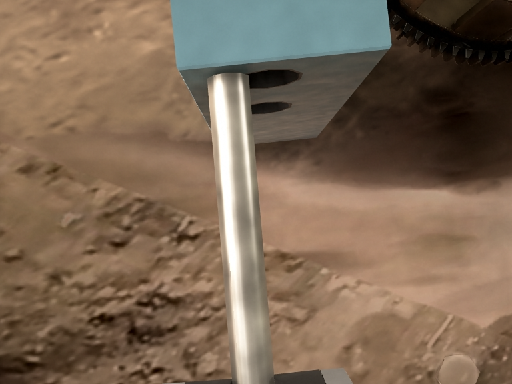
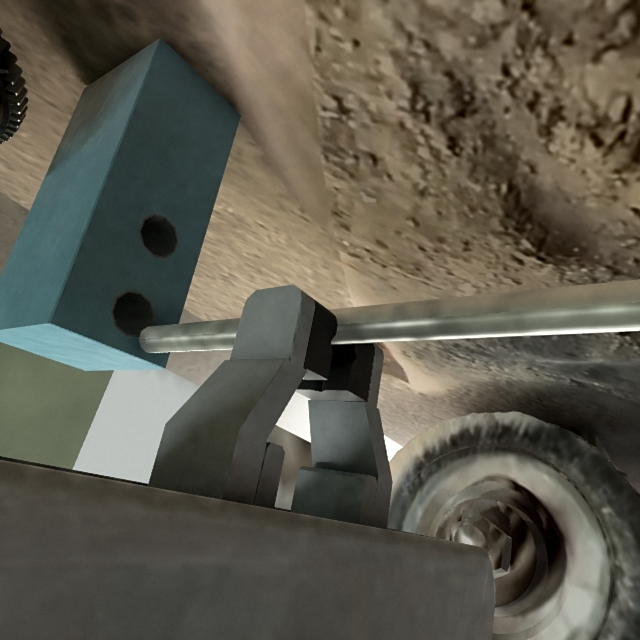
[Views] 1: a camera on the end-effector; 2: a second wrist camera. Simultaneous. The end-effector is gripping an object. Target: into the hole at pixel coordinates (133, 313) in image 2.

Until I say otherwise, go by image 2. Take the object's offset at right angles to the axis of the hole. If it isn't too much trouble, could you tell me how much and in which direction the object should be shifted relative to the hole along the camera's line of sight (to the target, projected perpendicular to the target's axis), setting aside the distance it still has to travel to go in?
4.9 mm toward the camera
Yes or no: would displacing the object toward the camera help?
Yes
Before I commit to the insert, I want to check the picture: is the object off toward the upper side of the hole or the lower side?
It's off toward the lower side in the picture.
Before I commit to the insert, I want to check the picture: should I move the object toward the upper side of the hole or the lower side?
Move it toward the upper side in the picture.
